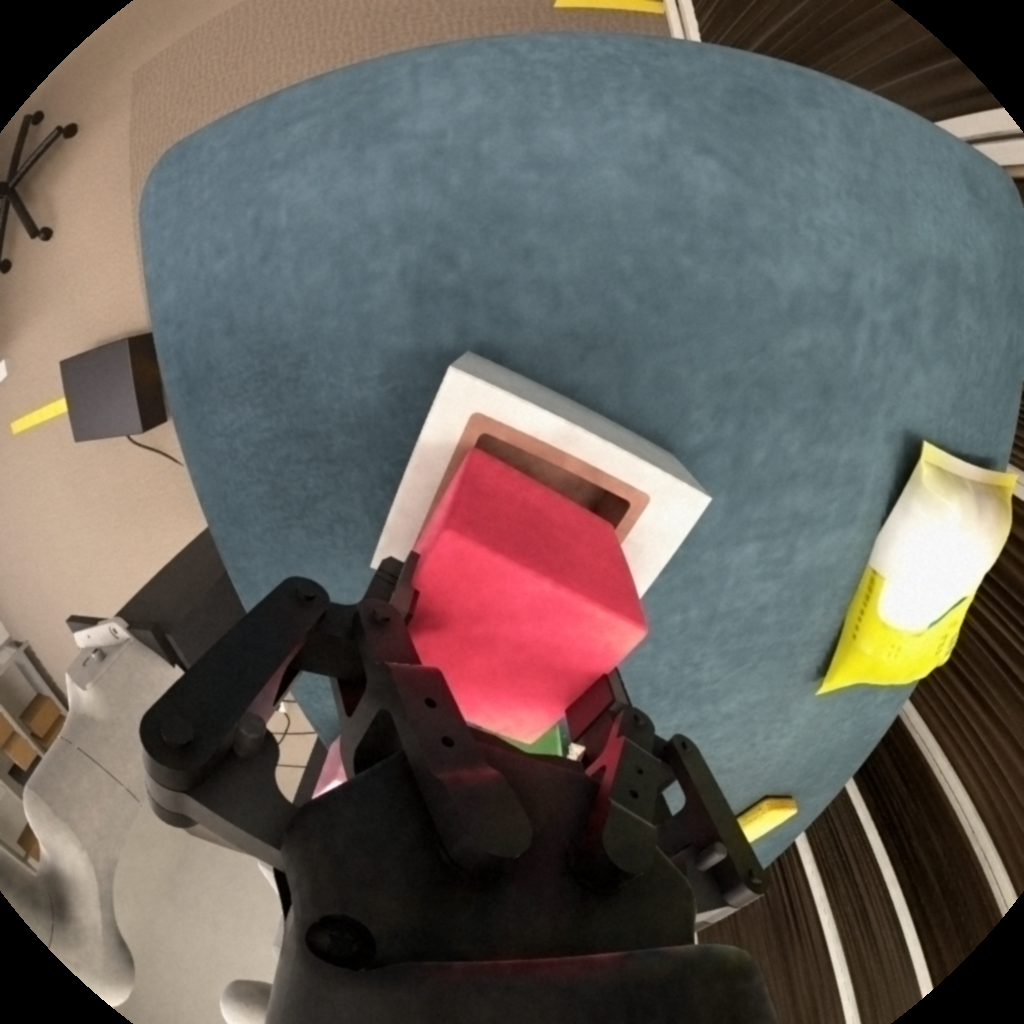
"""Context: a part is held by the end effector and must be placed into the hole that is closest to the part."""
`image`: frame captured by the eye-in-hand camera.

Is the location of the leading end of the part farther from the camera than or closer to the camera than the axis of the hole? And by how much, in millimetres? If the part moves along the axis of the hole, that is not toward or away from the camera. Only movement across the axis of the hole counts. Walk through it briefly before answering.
Leading end at (505, 547), hole at (522, 535)
Gap along the axis ≈ 2.3 mm
Pushed straight in, it lands at (505, 544)
Its miss has a component of 9.8 px farther from the camera
Scale that way ≈ 1.94 px/mm
Offset = 9.8 / 1.94 = 5.1 mm
Final answer: Farther, 5.1 mm
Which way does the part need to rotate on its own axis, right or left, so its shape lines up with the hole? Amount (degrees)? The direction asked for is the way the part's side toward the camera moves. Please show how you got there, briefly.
Across its leading end, its midline runs from (435, 510) to (569, 579)
Matched to the hole, that would run from (432, 516) to (572, 575)
So it's rolled about 5° right
Final answer: Left, 5 deg
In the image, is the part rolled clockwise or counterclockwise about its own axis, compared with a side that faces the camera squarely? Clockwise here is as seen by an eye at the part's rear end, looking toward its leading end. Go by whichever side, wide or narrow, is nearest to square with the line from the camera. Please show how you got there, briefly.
Across its leading end, its midline runs from (435, 510) to (569, 579)
Square to the camera, that would run from (427, 540) to (582, 553)
So it's rolled about 26° clockwise
Final answer: Clockwise
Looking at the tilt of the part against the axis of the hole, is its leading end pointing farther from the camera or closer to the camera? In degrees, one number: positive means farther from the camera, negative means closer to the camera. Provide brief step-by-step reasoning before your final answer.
If it were straight, the part would be seen about 31° from end-on
It's seen about 32° from end-on
Its rear end leans 32 - 31 = 1° farther from the camera, so its leading end points closer to the camera
Final answer: -1
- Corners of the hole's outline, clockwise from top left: (481, 430), (633, 502), (554, 618), (420, 565)
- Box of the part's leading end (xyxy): [404, 444, 614, 627]
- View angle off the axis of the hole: 30 deg
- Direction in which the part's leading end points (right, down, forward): [0.03, -0.45, 0.89]
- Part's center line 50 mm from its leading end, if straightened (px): (499, 620)
